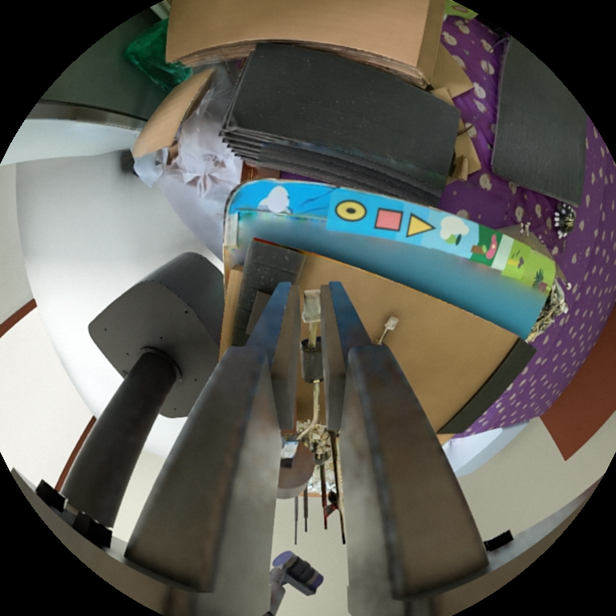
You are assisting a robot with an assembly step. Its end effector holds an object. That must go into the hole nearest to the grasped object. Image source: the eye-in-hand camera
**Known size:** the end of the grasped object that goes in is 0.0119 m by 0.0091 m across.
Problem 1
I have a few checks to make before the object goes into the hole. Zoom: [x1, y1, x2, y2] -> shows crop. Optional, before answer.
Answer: [230, 400, 330, 500]
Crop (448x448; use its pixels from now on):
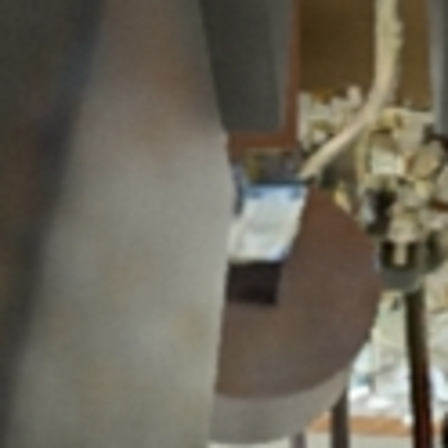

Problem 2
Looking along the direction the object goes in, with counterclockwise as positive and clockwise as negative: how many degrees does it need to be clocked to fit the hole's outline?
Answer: -15.6°

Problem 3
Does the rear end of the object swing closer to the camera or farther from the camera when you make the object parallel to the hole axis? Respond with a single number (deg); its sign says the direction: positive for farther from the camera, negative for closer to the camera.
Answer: 0.1

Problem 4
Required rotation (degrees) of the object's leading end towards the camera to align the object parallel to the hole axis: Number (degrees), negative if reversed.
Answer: 0.1

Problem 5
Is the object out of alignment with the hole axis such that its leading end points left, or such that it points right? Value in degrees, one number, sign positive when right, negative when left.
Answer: -0.9

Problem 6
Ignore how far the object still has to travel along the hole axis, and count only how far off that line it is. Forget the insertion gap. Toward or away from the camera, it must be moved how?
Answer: Away from the camera

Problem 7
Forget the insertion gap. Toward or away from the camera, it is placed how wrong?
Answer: Too much toward the camera
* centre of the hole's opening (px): [247, 278]
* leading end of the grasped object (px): [252, 240]
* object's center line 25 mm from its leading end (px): [265, 178]
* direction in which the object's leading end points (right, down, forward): [-0.16, 0.86, 0.49]
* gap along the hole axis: 27.1 mm
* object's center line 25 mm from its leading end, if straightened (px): [263, 178]
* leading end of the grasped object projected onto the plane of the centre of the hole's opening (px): [242, 292]
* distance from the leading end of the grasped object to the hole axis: 3.4 mm
